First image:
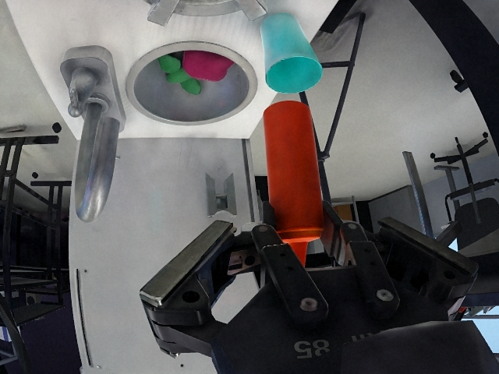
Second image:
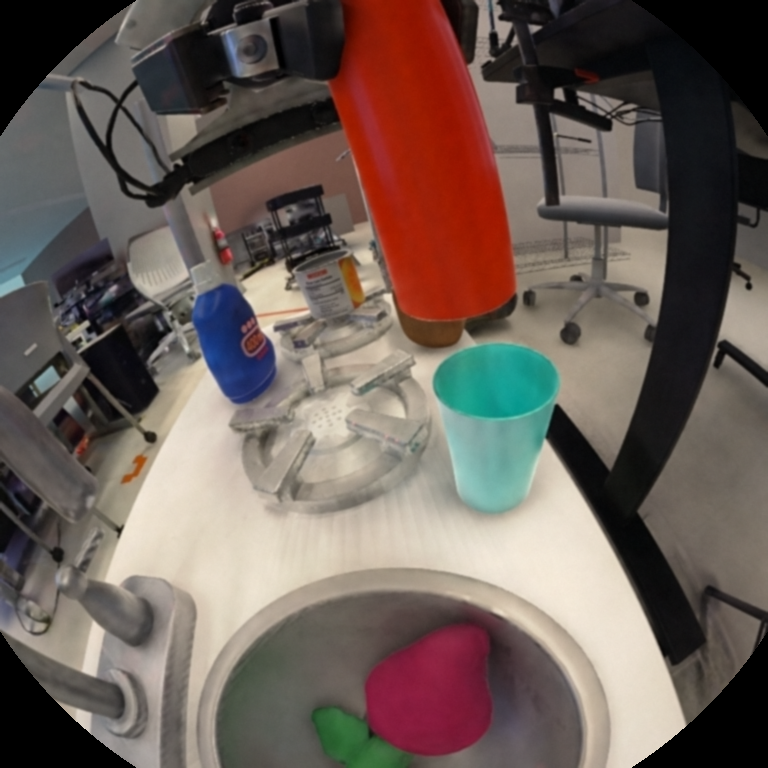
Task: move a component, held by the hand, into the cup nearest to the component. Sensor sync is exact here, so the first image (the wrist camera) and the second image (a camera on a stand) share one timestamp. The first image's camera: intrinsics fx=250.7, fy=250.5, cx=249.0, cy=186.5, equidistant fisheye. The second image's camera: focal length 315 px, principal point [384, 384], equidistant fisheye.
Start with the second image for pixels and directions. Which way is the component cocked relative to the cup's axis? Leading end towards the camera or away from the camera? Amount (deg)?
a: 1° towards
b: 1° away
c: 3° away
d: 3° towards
c
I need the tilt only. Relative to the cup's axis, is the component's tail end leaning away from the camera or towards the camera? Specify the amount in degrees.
towards, 3°
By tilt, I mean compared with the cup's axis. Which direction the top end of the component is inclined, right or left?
It is inclined to the left.
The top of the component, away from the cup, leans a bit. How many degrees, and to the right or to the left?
3° to the left
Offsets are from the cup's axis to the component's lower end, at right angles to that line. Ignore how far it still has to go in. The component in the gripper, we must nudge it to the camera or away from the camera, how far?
Away from the camera, 7.8 mm.
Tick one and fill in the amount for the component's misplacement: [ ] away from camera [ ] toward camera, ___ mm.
Toward camera, 7.8 mm
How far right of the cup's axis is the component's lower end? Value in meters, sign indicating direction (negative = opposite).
-0.0108
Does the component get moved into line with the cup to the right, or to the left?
right
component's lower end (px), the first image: [286, 113]
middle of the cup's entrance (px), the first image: [294, 76]
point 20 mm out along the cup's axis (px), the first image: [299, 95]
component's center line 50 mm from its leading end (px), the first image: [293, 176]
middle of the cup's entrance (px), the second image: [496, 375]
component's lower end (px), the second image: [457, 293]
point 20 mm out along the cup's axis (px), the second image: [494, 326]
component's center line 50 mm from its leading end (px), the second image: [414, 123]
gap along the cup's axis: 0.0359 m
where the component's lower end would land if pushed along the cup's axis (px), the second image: [467, 389]
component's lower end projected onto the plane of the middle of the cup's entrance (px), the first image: [278, 77]
